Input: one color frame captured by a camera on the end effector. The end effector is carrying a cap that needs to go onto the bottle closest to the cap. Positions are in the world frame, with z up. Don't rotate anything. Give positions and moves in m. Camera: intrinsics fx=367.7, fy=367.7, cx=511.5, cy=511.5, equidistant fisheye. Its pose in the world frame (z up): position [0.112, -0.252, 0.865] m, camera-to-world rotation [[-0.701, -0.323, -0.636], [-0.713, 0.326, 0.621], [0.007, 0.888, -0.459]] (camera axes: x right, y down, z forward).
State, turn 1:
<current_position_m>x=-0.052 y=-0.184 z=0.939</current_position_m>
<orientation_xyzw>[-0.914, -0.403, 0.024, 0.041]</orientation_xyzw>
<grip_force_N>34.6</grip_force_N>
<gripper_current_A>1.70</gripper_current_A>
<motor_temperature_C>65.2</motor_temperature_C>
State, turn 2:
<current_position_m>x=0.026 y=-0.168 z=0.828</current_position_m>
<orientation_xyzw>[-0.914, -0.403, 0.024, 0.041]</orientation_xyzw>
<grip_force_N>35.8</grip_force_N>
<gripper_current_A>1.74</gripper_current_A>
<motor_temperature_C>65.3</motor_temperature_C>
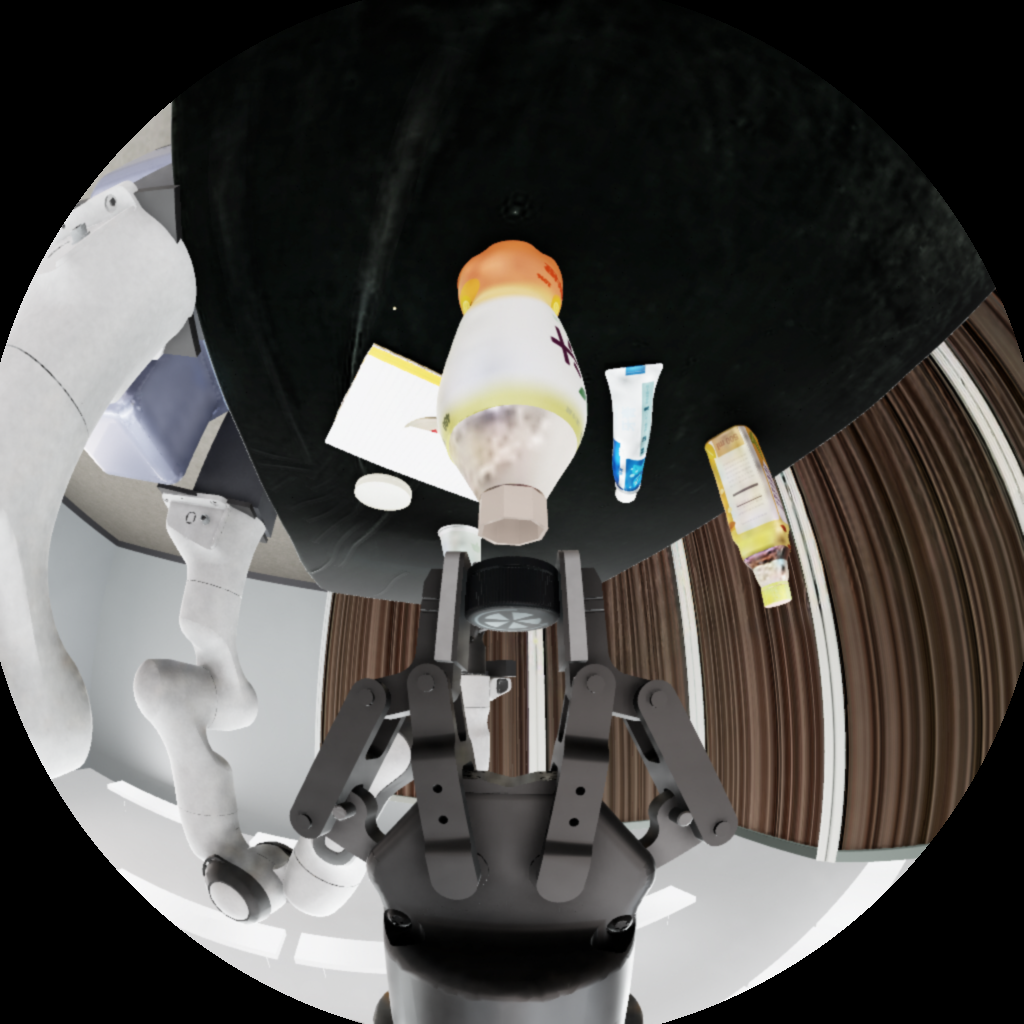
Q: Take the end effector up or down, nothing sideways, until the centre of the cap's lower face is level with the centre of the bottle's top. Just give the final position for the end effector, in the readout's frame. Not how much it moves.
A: x=0.026 y=-0.168 z=0.812

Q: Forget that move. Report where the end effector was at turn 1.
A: x=-0.052 y=-0.184 z=0.939

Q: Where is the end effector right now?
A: x=0.026 y=-0.168 z=0.828
